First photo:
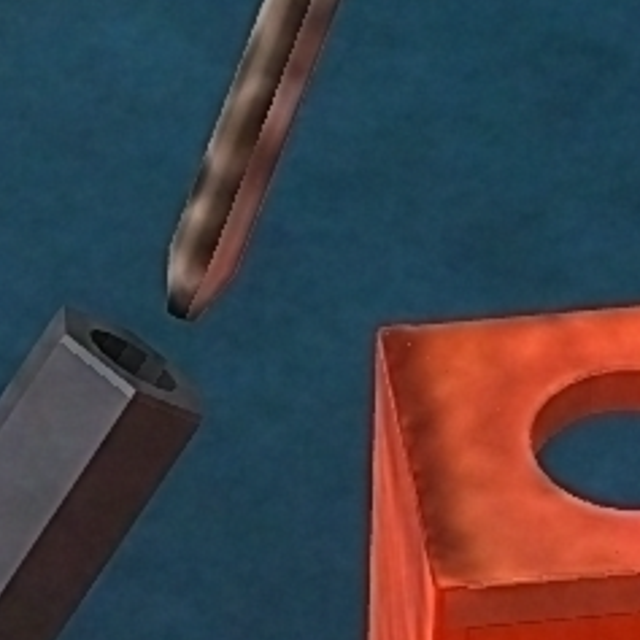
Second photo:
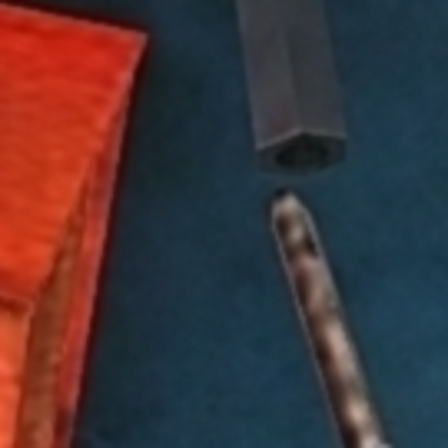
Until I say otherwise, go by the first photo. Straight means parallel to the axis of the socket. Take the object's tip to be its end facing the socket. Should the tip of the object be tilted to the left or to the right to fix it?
The tip should be tilted to the left.
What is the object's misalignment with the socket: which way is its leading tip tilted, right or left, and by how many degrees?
Right, 12 degrees
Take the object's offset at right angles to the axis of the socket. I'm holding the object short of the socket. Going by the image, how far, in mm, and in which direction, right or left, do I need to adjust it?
1.0 mm, left
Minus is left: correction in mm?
-1.0 mm
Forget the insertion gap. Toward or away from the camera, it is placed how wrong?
Too much toward the camera
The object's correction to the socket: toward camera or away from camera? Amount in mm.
Away from camera, 3.1 mm.
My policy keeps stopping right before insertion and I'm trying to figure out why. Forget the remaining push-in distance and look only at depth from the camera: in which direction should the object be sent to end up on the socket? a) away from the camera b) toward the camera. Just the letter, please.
a
